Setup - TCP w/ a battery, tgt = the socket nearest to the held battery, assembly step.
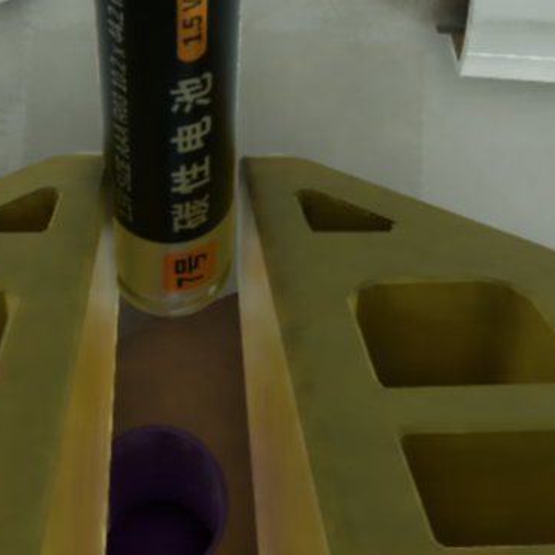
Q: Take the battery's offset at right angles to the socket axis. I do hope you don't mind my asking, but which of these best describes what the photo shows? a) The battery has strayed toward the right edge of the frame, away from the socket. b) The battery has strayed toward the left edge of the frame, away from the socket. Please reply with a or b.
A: a
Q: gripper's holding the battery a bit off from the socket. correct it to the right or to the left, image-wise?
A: to the left
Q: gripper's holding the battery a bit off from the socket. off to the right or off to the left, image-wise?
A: to the right
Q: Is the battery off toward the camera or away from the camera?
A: away from the camera
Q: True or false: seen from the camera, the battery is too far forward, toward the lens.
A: False
